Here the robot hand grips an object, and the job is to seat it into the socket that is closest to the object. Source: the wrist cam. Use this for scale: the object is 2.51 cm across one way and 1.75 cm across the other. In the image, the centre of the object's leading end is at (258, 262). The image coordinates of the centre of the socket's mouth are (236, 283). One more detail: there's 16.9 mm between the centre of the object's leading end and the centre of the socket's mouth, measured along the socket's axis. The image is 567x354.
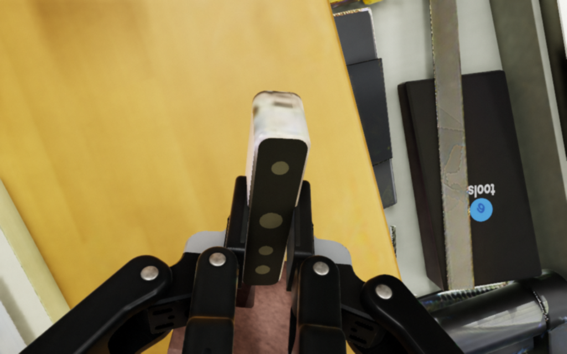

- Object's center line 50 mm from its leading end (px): (270, 182)
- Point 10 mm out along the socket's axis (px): (240, 269)
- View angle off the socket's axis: 41 deg
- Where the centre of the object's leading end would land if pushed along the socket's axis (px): (250, 287)
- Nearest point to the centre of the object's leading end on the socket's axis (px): (242, 258)
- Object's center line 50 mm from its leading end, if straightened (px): (284, 172)
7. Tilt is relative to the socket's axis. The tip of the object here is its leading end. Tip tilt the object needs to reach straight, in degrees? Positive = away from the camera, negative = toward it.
-9°
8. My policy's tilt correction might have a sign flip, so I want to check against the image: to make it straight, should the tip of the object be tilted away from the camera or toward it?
The tip should be tilted toward the camera.
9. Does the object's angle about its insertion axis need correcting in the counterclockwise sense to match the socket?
No.
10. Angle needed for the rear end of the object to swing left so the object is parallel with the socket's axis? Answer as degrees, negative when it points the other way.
-5
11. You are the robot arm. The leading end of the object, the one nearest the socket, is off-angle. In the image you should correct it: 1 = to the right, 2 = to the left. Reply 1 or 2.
2
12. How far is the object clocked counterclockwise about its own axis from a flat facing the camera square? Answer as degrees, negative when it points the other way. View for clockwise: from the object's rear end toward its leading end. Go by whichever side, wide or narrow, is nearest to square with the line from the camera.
10
